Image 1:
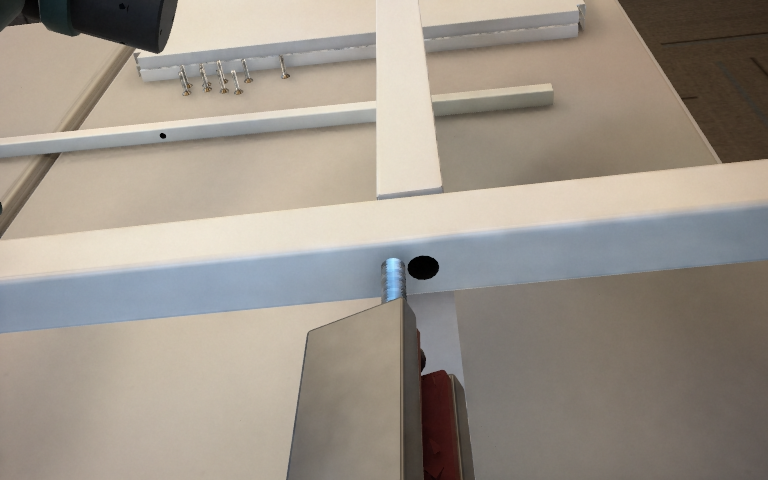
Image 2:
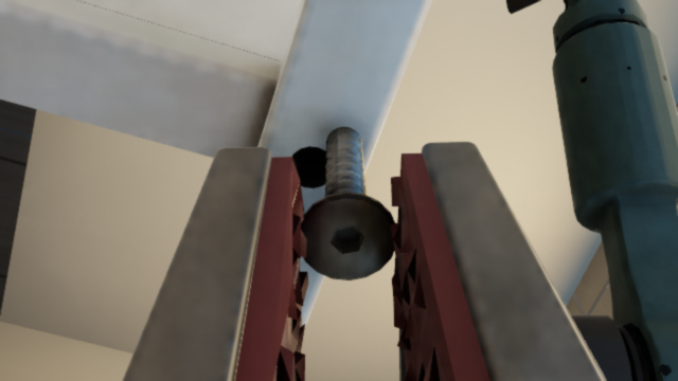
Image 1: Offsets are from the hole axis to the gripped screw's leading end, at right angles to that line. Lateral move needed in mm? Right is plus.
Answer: 6 mm

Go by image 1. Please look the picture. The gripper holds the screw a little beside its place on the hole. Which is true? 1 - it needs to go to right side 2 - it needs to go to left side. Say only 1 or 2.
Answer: 1

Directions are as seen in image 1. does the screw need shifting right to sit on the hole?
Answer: yes

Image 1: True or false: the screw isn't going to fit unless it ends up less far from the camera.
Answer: False
